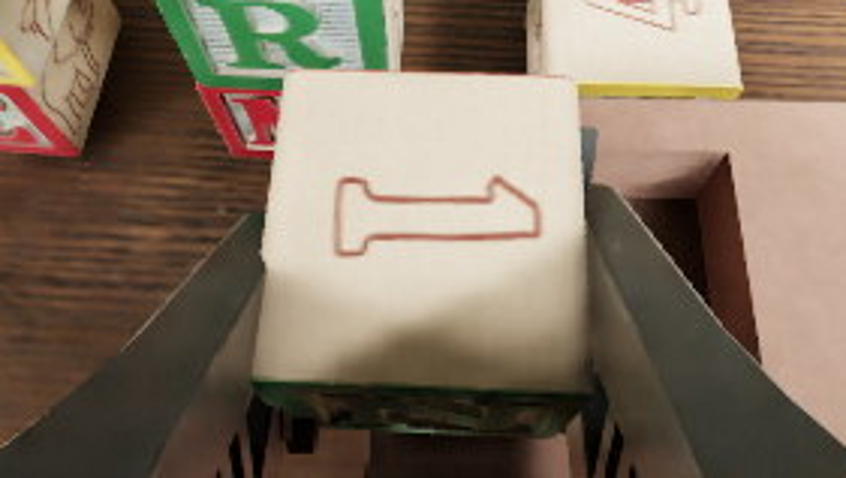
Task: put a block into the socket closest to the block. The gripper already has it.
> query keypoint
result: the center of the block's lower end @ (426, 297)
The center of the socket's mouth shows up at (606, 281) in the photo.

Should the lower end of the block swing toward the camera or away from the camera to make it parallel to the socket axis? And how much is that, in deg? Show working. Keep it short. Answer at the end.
If it were straight, the block would be seen about 14° from end-on
It's seen about 14° from end-on
Its top leans 14 - 14 = 0°
So: 0 deg

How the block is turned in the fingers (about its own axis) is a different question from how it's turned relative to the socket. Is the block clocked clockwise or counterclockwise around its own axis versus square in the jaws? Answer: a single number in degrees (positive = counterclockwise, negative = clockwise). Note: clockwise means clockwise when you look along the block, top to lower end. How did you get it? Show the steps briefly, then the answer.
Across its lower end, its midline runs from (305, 292) to (550, 302)
Square in the fingers, that would run from (304, 300) to (549, 295)
So it's rolled about 3° clockwise
So: -3

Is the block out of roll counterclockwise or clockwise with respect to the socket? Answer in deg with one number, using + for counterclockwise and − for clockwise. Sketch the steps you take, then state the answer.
Across its lower end, its midline runs from (305, 292) to (550, 302)
Matched to the socket, that would run from (304, 293) to (550, 301)
So it's rolled about 1° clockwise
So: -1

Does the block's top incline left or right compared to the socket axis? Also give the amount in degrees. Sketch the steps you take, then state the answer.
Lower end at (426, 297)
20 mm back along its center line: (425, 247)
If it were straight, that would be at (423, 246)
The difference has a component of 1.5 px right
At about 9.98 px/mm, that's 1.5 / 9.98 = 0.2 mm
Its top leans asin(0.2 / 20) = 1° that way, so its lower end points left
So: Right, 1 deg

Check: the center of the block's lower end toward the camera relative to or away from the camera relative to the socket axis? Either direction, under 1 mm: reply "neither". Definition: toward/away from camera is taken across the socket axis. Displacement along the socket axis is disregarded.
Toward

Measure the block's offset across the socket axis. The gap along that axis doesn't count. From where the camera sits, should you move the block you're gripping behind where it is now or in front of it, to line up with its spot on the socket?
Behind
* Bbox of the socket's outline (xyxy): [464, 146, 774, 442]
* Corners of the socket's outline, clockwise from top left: (465, 146), (729, 151), (774, 442), (464, 430)
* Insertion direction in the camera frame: [0.04, 0.50, 0.86]
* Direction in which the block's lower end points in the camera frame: [0.03, 0.50, 0.87]
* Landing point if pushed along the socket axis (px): (427, 306)
